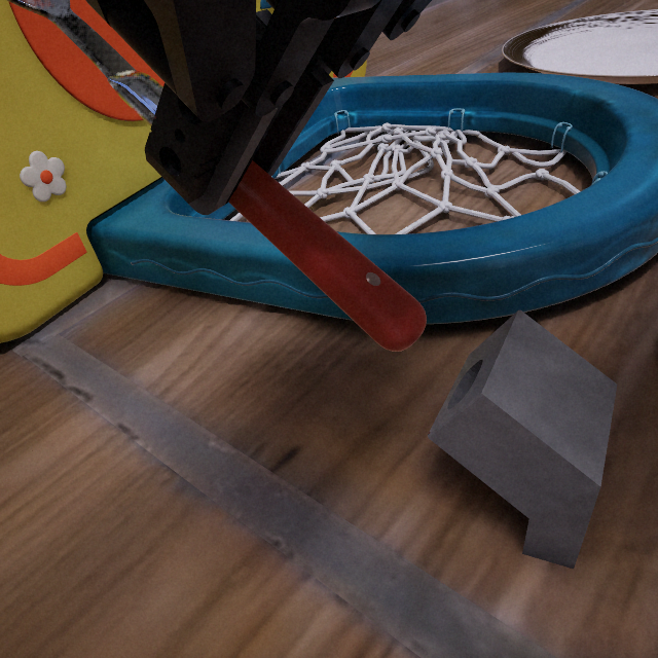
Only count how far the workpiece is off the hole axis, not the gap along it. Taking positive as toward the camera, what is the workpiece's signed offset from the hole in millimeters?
+4.9 mm
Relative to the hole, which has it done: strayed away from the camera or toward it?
toward
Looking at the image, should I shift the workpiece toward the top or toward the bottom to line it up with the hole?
Shift it toward the bottom of the image.
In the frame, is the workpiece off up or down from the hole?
up
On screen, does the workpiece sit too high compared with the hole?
Yes
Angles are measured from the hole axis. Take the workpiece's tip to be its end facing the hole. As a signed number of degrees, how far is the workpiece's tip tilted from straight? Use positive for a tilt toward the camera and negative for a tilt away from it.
-2°
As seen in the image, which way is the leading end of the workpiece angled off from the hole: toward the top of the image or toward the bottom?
bottom
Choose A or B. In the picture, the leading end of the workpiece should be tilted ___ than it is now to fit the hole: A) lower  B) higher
B
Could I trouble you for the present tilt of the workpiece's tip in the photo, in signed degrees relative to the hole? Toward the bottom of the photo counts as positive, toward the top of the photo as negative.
+4°
